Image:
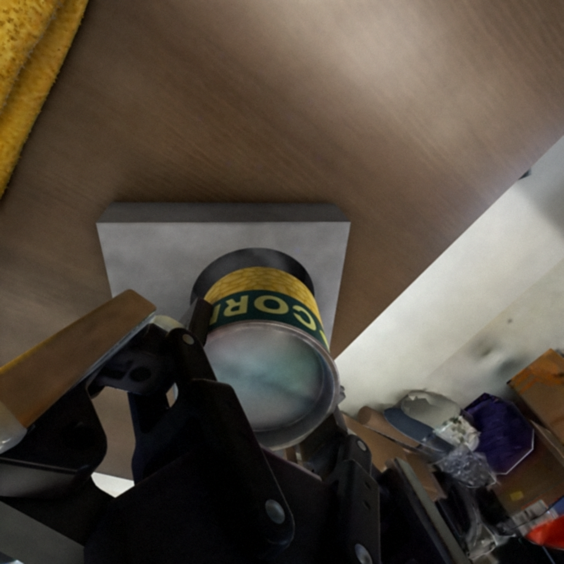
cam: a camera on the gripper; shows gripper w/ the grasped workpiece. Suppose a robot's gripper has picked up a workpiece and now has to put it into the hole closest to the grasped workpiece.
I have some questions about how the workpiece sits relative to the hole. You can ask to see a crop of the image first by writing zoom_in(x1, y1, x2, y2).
zoom_in(120, 200, 390, 470)
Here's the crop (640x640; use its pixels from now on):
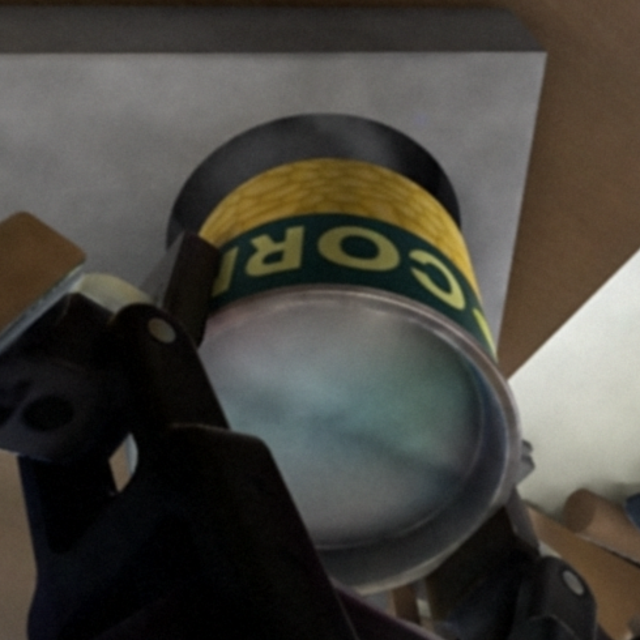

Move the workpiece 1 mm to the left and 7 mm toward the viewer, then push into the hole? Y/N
No. Swing the workpiece's back end 6° to the right and 8° away from the viewer, pivoting on its leading end. Then make that move, and slide it straight in.
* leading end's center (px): (330, 287)
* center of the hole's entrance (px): (317, 246)
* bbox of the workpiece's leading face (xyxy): [189, 157, 470, 401]
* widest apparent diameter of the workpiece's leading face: 281 px
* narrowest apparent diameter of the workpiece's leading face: 243 px
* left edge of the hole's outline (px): (170, 272)
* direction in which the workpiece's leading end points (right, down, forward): [-0.04, -0.41, 0.91]
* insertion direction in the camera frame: [-0.16, -0.52, 0.84]
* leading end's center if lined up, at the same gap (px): (320, 264)
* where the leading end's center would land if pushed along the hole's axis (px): (327, 269)
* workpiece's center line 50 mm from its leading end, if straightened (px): (361, 459)
